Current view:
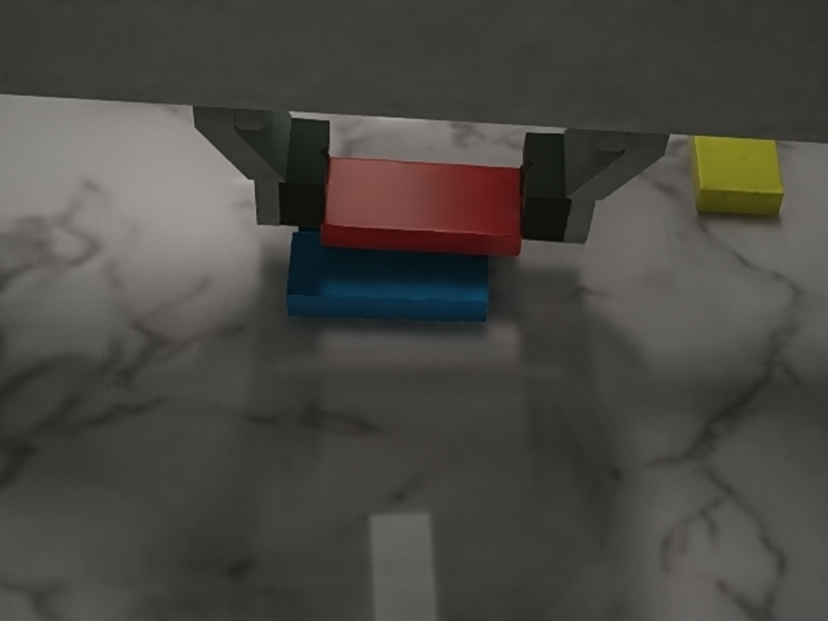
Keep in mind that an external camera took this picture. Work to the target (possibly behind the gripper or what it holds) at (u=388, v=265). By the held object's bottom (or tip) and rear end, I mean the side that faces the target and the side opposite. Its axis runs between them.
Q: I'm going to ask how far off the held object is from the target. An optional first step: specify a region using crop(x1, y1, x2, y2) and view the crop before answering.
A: crop(190, 0, 620, 430)
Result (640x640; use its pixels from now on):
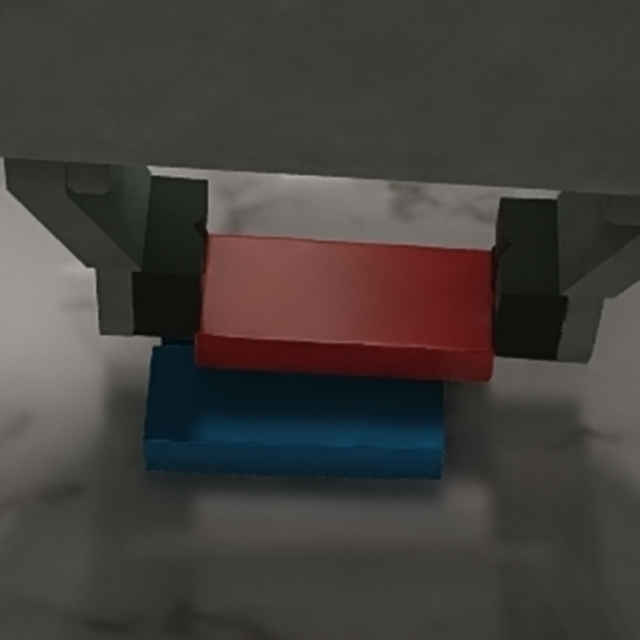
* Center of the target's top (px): (295, 394)
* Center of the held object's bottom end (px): (344, 323)
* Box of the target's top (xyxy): [140, 342, 446, 449]
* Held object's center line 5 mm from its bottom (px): (346, 301)
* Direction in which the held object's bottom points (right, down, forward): [-0.05, 0.57, 0.82]
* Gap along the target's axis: 0.47 cm
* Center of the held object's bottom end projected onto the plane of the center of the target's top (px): (343, 346)
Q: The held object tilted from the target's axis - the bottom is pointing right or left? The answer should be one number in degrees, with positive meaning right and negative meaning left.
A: -1
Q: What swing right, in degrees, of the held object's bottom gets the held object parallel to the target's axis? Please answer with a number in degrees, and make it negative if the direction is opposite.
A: 1
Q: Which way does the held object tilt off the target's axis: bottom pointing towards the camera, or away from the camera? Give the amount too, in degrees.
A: 9° away
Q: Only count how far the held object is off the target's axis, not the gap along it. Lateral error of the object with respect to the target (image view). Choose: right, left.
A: Right
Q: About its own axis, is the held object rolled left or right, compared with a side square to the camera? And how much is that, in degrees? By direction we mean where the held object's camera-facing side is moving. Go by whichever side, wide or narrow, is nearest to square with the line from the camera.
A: 2° right
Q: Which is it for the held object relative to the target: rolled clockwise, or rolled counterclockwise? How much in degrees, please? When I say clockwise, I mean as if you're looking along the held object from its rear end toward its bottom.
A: 1° clockwise
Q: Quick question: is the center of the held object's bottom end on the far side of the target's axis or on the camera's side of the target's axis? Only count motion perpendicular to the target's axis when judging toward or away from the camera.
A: Far side
